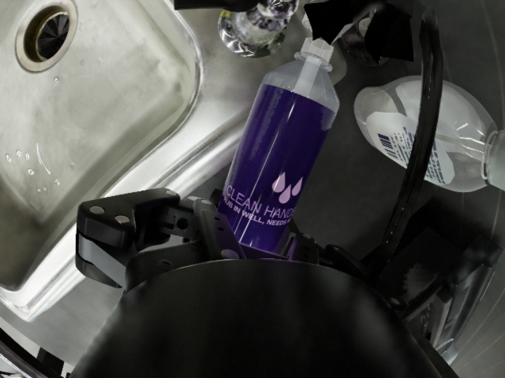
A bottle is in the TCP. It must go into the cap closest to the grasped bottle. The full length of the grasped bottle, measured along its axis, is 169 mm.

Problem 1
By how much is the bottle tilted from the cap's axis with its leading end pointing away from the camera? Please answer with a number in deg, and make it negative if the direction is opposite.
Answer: 2
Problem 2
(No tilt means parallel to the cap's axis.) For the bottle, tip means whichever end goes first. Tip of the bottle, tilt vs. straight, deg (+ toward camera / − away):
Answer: -2°
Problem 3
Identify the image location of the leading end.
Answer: (319, 44)
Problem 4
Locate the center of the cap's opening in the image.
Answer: (321, 29)
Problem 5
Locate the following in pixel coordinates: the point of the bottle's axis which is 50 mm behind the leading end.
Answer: (291, 117)
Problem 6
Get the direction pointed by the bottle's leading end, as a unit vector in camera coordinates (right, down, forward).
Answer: [0.35, -0.88, -0.32]
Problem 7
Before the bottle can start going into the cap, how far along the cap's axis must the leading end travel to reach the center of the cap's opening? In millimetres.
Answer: 10 mm
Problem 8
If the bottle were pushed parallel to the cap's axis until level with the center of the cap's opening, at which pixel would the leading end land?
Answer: (324, 31)
